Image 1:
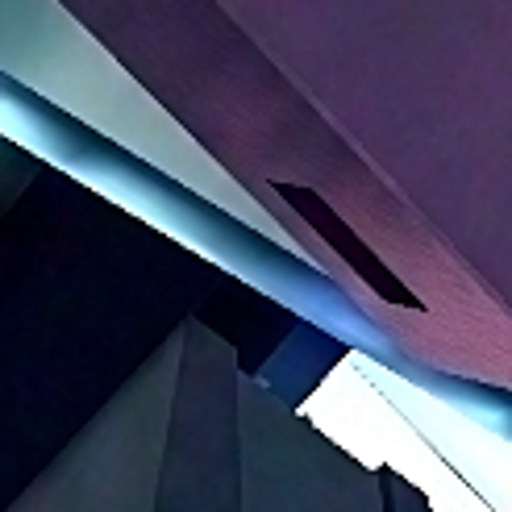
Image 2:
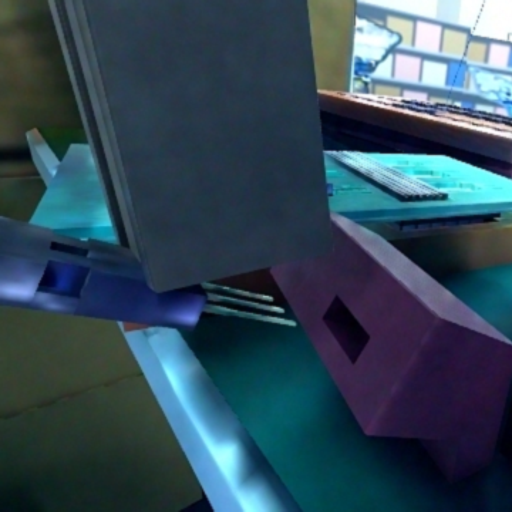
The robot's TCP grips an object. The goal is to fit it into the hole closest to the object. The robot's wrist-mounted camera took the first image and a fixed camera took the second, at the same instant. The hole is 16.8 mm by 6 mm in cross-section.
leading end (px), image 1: (263, 379)
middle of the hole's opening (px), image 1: (349, 247)
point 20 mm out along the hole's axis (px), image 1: (214, 449)
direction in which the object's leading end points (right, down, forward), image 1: [0.57, -0.81, 0.13]
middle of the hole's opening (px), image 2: (344, 327)
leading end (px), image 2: (282, 310)
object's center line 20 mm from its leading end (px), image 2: (144, 283)
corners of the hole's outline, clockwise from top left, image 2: (336, 294), (370, 337), (353, 365), (321, 318)
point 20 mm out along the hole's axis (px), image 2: (242, 298)
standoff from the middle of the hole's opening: 0.013 m
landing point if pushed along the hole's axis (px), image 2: (344, 328)
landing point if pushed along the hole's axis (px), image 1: (350, 248)
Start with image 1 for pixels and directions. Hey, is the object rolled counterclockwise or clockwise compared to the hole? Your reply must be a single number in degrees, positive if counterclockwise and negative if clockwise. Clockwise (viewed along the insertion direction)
7
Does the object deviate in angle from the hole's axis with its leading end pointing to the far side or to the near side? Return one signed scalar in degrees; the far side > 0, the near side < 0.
-4
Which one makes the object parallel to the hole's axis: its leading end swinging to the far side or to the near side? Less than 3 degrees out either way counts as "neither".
far side
